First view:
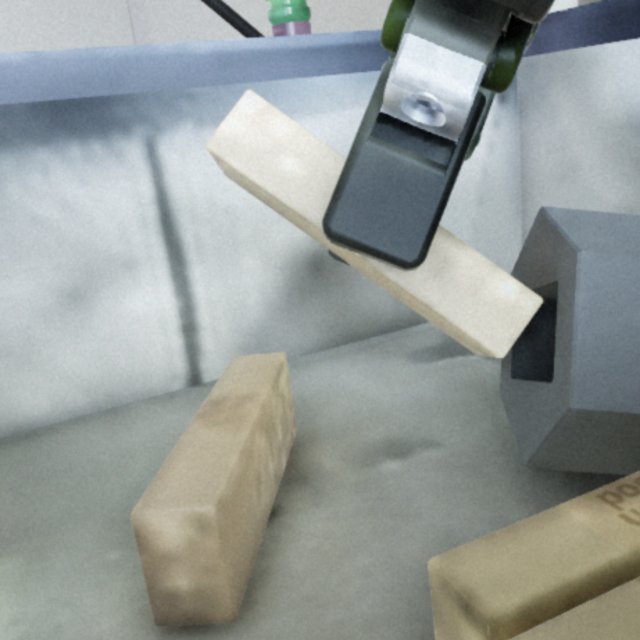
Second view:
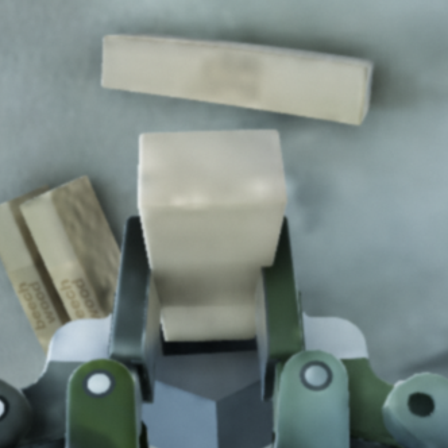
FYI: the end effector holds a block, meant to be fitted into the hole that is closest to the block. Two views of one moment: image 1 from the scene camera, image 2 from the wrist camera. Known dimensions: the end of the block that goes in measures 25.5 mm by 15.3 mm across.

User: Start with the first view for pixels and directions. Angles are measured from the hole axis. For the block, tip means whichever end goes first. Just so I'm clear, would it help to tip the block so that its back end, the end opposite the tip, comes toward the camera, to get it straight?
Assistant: Yes

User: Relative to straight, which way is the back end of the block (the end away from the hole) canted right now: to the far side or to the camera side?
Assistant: Far side

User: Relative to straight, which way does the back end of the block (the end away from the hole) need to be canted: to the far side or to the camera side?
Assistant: Camera side

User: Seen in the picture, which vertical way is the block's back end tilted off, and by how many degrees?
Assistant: Up, 31°

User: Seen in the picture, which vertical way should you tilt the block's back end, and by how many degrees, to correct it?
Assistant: Down, 31°
